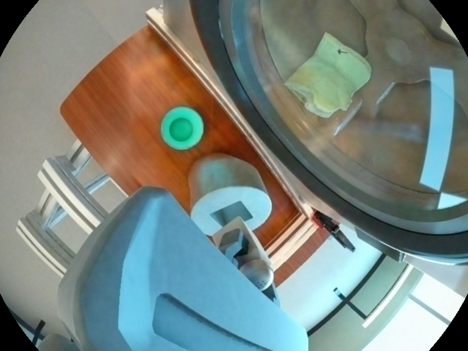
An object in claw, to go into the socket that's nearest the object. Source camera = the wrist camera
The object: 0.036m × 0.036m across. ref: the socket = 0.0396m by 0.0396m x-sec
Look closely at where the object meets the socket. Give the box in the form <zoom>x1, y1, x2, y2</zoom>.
<zoom>140, 161, 330, 351</zoom>
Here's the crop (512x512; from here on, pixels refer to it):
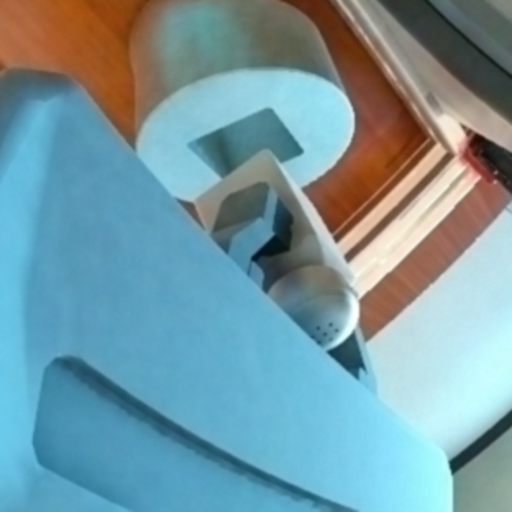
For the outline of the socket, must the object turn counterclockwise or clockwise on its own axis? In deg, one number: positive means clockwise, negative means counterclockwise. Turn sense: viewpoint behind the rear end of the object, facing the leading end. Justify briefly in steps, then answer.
Across its leading end, its midline runs from (218, 229) to (290, 177)
Matched to the socket, that would run from (217, 228) to (292, 178)
So it's rolled about 3° counterclockwise
Answer: 3
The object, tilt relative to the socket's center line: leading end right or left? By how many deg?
left, 8°
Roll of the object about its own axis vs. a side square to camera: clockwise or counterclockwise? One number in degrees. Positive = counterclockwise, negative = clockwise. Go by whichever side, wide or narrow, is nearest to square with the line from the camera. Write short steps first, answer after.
Across its leading end, its midline runs from (218, 229) to (290, 177)
Square to the camera, that would run from (214, 223) to (294, 183)
So it's rolled about 11° counterclockwise
Answer: 11
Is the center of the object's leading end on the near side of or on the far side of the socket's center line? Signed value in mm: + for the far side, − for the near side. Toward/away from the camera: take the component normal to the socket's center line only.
0.3
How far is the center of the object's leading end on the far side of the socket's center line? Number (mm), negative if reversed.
0.3
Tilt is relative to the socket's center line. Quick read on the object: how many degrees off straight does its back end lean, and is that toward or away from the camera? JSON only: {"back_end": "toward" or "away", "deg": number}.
{"back_end": "toward", "deg": 29}
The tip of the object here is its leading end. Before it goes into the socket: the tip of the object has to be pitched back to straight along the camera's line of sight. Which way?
Toward the lens
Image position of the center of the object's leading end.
(254, 204)
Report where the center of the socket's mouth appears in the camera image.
(247, 149)
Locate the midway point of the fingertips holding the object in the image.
(295, 244)
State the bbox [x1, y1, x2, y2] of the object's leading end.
[191, 145, 313, 256]
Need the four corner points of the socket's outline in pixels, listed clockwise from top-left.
(184, 144), (270, 105), (305, 153), (229, 185)
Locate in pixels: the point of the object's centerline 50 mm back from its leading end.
(293, 276)
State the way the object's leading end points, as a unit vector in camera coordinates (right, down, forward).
[-0.23, -0.16, 0.96]
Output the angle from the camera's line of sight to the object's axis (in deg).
32°
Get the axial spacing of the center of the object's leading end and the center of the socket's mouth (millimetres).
27.3 mm
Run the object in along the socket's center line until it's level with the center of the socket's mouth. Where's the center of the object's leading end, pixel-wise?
(243, 150)
